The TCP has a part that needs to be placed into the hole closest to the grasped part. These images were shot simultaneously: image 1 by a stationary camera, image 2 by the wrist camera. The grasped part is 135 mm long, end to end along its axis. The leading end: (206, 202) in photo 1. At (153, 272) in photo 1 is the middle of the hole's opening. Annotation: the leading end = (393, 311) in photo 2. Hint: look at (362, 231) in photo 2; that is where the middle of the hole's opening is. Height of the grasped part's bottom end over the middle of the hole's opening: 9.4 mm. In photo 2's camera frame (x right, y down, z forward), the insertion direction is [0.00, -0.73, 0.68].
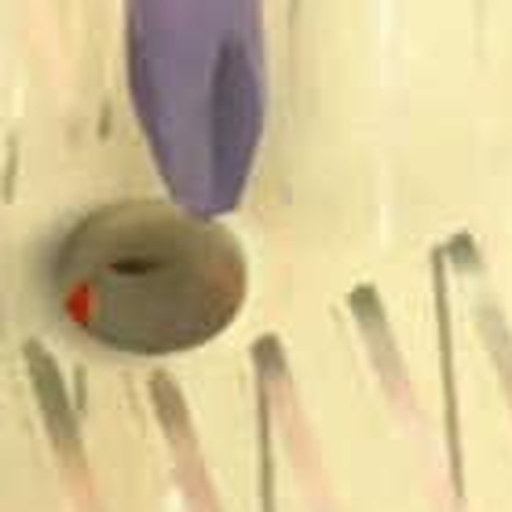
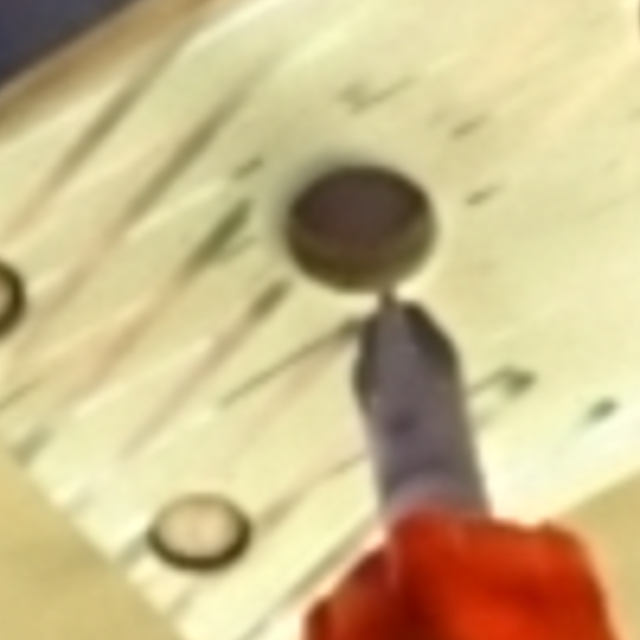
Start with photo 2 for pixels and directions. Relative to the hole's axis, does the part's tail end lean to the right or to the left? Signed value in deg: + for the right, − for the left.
2
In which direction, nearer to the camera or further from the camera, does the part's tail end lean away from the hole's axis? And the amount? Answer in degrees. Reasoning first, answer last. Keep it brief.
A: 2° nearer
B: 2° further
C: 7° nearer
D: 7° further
If it were straight, the part would be seen about 35° from end-on
It's seen about 28° from end-on
Its tail end leans 35 - 28 = 7° nearer to the camera, so its leading end points further from the camera
Answer: C
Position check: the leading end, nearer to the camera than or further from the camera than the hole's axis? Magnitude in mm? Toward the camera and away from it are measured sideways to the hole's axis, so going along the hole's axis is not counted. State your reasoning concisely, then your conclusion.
Photo 2: leading end at (393, 311), hole at (362, 231)
Photo 1: leading end at (206, 202), hole at (153, 272)
Let g be the gap along the axis, d the offset away from photo 2's camera, and s the offset to the right in photo 2
s ≈ 1.9 mm
In photo 2 it looks 7.8 mm out along the axis: 0.55 g + 0.84 d - 0.01 s = 7.8
In photo 1 it looks 5.5 mm out along the axis: 0.55 g - 0.36 d + 0.76 s = 5.5
Solving: g = 9.4 mm, d = 3.1 mm
Answer: 3.1 mm further
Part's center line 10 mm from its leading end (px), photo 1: (200, 115)
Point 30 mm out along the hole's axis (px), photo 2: (385, 417)
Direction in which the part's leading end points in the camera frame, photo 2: [-0.02, -0.64, 0.77]
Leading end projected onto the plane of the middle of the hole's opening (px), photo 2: (386, 256)
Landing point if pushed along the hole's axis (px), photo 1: (200, 271)
